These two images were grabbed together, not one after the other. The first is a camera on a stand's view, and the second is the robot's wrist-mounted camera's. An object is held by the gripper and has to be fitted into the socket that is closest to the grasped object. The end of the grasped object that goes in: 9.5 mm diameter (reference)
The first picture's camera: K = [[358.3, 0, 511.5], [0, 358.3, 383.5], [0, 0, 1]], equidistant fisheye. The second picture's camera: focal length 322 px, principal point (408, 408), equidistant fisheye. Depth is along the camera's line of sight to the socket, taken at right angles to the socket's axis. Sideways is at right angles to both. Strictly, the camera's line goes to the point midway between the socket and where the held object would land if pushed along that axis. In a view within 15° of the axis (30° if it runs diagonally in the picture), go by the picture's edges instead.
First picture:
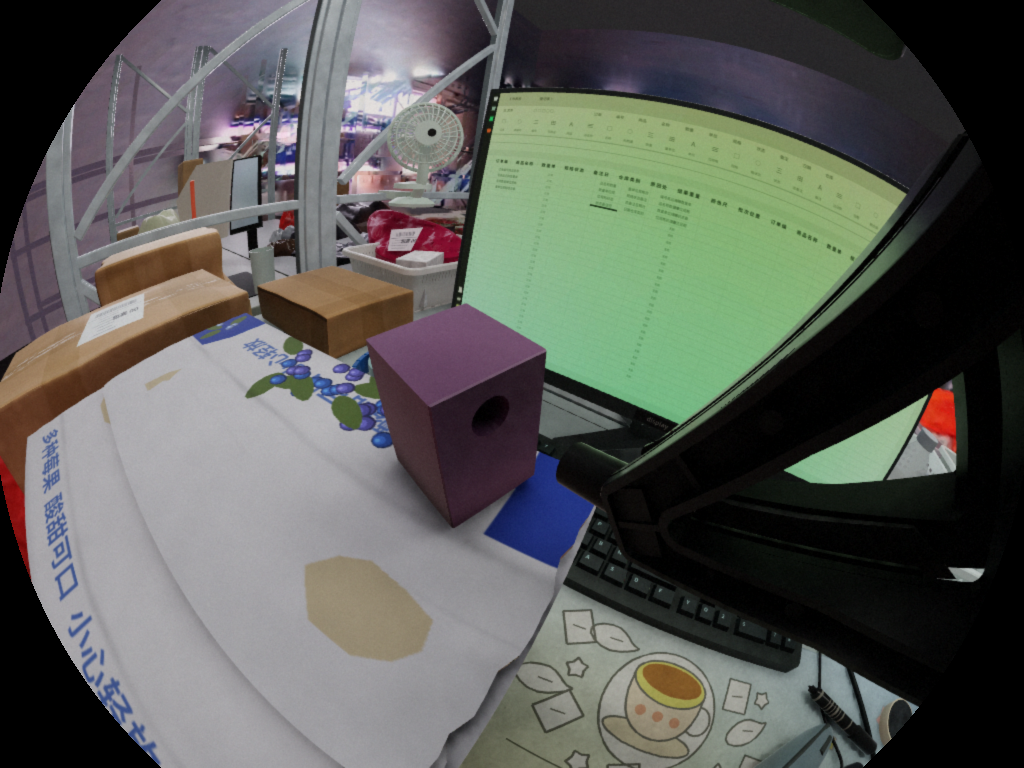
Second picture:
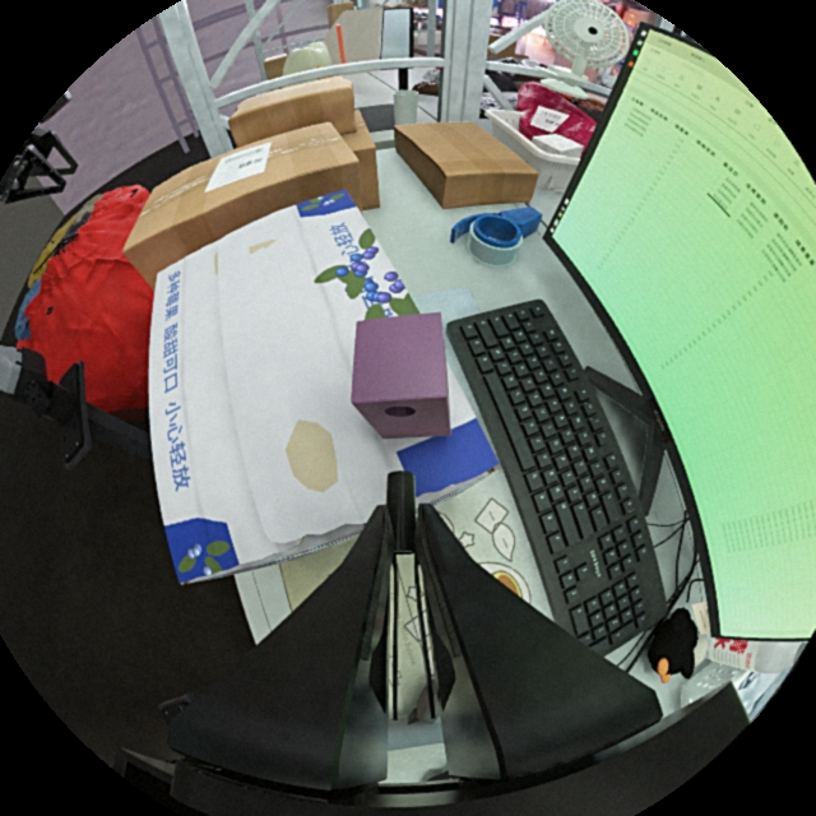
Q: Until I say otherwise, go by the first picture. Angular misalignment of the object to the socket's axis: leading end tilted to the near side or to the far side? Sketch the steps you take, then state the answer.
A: If it were straight, the object would be seen about 69° from end-on
It's seen about 61° from end-on
Its back end leans 69 - 61 = 8° to the near side, so its leading end points to the far side
Answer: far side

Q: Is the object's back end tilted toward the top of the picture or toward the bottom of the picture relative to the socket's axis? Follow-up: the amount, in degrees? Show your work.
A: Leading end at (571, 463)
10 mm back along its center line: (614, 486)
If it were straight, that would be at (611, 494)
The difference has a component of 7.9 px toward the top of the picture
At about 5.63 px/mm, that's 7.9 / 5.63 = 1.4 mm
Its back end leans asin(1.4 / 10) = 8° that way, so its leading end points toward the bottom of the picture
Answer: up, 8°

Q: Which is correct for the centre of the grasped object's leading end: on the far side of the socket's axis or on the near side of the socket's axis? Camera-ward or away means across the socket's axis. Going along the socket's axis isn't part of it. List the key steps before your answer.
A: The first picture: leading end at (571, 463), socket at (491, 416)
The second picture: leading end at (400, 475), socket at (400, 411)
Let g be the gap along the axis, d the offset away from the first picture's camera, and s the offset downward in the first picture
s ≈ -3.0 mm
In the first picture it looks 17.5 mm out along the axis: 0.81 g + 0.58 d + 0.01 s = 17.5
In the second picture it looks 0.1 mm across the axis (right is positive): 0.7 d - 0.71 s = 0.1
Solving: g = 23.7 mm, d = -2.9 mm
Answer: near side
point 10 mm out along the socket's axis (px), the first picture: (519, 440)
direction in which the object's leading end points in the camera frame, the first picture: [-0.67, -0.29, 0.68]
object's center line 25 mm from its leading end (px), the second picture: (401, 551)
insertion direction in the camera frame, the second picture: [-0.01, -0.94, 0.35]
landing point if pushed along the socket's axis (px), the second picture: (400, 407)
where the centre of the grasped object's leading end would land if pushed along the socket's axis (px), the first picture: (493, 401)
